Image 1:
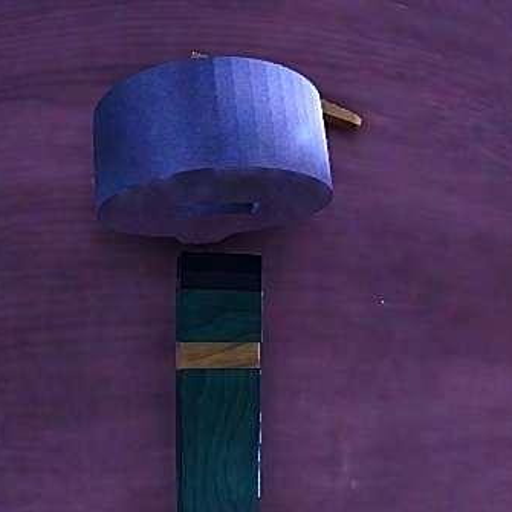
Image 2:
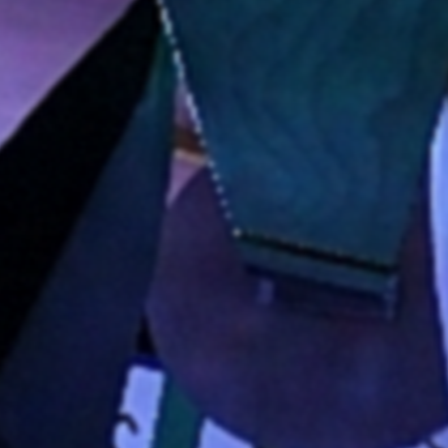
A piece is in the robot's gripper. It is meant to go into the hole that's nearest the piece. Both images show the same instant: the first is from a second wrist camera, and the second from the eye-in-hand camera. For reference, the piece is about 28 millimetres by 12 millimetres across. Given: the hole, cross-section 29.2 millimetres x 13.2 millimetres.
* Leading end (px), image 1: [218, 255]
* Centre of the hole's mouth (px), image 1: [215, 209]
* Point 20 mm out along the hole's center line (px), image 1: [220, 264]
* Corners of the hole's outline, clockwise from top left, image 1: [173, 206], [260, 202], [252, 212], [172, 217]
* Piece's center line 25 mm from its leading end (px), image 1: [218, 326]
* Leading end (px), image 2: [321, 264]
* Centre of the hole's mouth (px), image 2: [328, 283]
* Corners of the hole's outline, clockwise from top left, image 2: [266, 246], [399, 261], [392, 318], [256, 302]
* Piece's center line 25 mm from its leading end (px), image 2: [321, 236]
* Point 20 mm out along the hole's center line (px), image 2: [318, 264]
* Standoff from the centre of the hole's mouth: 16.6 mm
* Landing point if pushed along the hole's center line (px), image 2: [329, 280]
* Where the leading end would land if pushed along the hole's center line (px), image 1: [214, 210]

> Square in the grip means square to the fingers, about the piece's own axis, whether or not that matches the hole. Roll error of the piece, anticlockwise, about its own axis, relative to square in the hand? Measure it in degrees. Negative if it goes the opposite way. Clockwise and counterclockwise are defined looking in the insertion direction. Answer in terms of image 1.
-10

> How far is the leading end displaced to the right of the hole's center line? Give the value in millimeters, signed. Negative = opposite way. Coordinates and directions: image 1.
-0.2

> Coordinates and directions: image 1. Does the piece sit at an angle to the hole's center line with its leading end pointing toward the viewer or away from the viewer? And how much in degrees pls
0°

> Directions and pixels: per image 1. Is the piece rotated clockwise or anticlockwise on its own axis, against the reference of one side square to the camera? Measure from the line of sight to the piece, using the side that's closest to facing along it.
Clockwise

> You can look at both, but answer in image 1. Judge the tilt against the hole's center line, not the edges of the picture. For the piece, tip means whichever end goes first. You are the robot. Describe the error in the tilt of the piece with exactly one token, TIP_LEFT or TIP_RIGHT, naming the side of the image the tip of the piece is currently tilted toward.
TIP_RIGHT

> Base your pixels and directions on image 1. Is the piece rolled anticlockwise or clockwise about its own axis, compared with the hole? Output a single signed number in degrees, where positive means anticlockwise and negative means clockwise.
-5
